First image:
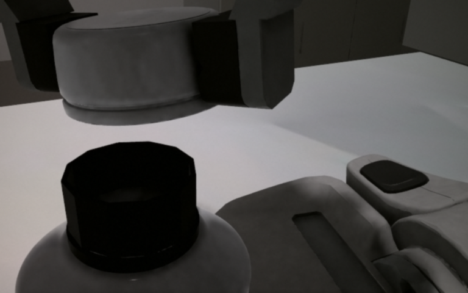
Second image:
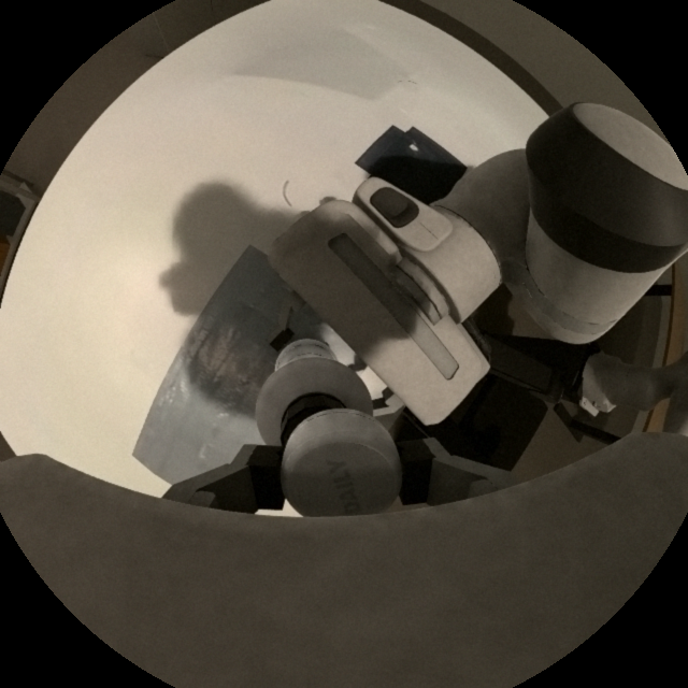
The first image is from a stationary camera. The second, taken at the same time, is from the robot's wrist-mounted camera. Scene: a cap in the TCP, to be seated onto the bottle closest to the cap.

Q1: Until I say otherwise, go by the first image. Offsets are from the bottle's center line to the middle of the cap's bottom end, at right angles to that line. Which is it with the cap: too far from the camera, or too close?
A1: Too close to the camera, 1.8 mm.

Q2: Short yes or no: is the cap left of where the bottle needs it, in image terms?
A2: No

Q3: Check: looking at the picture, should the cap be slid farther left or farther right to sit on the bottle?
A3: Farther left

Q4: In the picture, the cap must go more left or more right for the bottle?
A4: More left

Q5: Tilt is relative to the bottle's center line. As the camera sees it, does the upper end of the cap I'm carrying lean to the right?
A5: No

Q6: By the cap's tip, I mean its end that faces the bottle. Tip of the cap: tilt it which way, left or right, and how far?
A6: 6° to the left

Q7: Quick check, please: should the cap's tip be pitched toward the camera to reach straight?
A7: No
